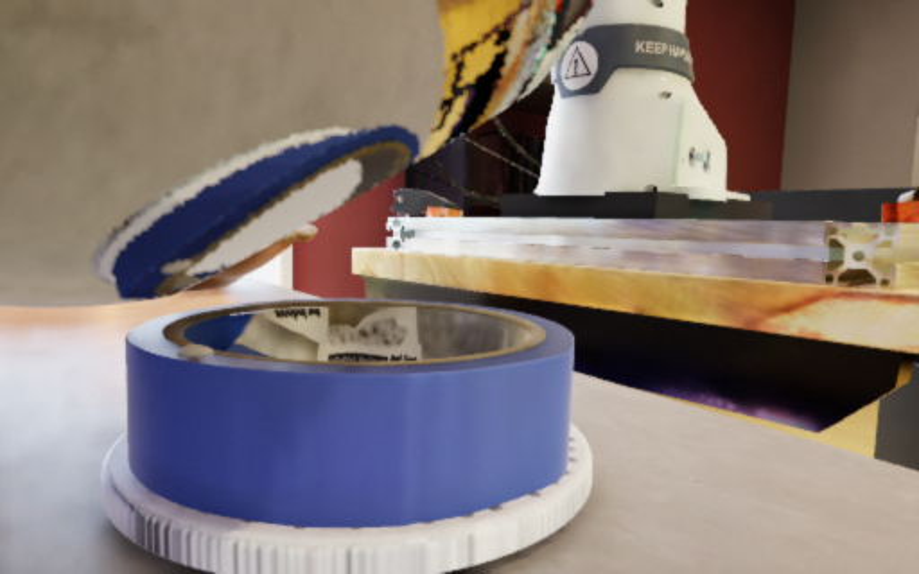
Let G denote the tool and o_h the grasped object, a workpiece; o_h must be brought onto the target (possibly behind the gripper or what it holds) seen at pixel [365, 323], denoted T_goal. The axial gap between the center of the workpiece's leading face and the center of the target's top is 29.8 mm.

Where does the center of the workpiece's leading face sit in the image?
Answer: (355, 187)
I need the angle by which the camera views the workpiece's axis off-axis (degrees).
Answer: 88°
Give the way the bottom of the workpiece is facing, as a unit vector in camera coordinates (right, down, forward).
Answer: [0.48, 0.84, 0.24]
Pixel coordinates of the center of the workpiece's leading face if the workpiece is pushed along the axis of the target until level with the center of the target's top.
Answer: (353, 330)
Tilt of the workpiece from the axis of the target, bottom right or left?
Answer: right
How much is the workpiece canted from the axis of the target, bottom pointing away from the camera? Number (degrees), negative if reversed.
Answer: 5
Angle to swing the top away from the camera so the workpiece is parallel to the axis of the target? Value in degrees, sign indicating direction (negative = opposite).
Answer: 5
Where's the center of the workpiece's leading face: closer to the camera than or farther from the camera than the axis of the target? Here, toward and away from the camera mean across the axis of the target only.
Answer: closer
